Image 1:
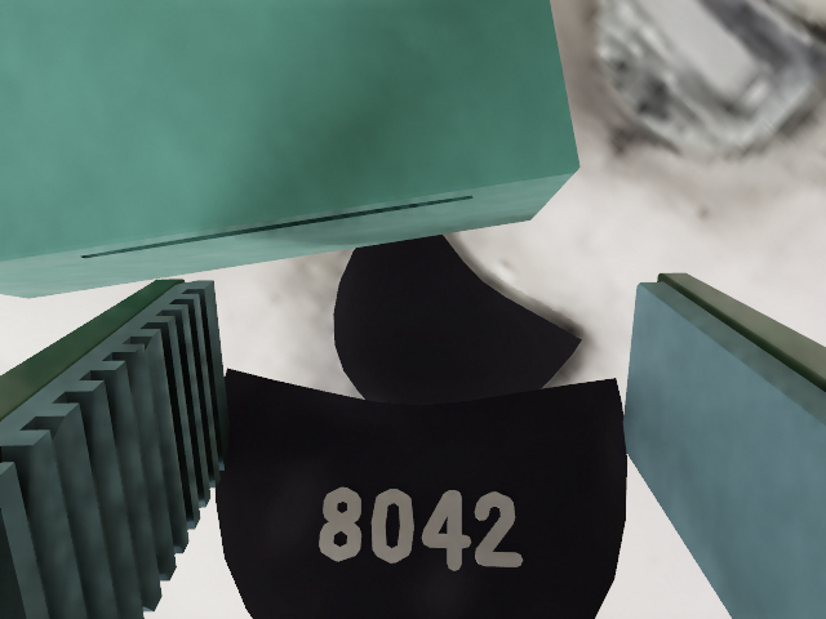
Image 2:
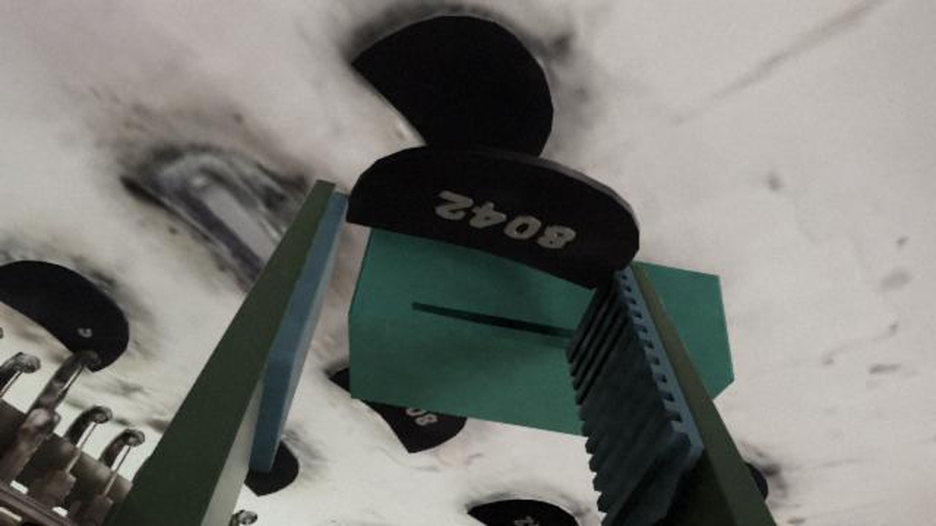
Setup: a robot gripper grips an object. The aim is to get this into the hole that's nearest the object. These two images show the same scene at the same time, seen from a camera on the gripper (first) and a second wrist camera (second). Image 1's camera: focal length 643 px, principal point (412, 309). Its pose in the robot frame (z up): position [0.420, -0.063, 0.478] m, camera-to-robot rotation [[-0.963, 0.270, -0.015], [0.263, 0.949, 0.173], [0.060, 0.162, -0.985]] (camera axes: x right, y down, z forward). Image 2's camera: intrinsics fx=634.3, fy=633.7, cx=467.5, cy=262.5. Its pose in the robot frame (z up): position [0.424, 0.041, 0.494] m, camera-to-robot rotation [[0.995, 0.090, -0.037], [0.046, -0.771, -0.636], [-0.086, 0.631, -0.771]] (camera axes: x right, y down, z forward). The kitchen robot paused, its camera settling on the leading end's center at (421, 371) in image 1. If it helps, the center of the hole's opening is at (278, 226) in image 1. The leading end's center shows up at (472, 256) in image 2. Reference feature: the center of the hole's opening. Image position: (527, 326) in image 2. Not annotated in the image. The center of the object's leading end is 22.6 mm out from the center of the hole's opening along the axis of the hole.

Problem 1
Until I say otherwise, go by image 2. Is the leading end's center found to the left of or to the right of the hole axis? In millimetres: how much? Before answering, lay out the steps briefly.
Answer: Leading end at (472, 256), hole at (527, 326)
Gap along the axis ≈ 22.6 mm
Pushed straight in, it lands at (458, 314)
Its miss has a component of 68.9 px to the left
Scale that way ≈ 4.32 px/mm
Offset = 68.9 / 4.32 = 15.9 mm
Answer: left, 15.9 mm

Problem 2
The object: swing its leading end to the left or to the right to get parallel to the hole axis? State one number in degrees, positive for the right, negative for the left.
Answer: 14

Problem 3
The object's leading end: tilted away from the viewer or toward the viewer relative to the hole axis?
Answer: away
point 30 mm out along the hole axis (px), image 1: (310, 445)
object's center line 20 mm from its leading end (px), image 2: (507, 219)
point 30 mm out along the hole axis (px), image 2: (559, 249)
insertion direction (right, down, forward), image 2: [-0.14, 0.58, 0.80]
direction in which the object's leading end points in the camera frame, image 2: [-0.29, 0.32, 0.90]
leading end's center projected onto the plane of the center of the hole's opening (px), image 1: (395, 208)
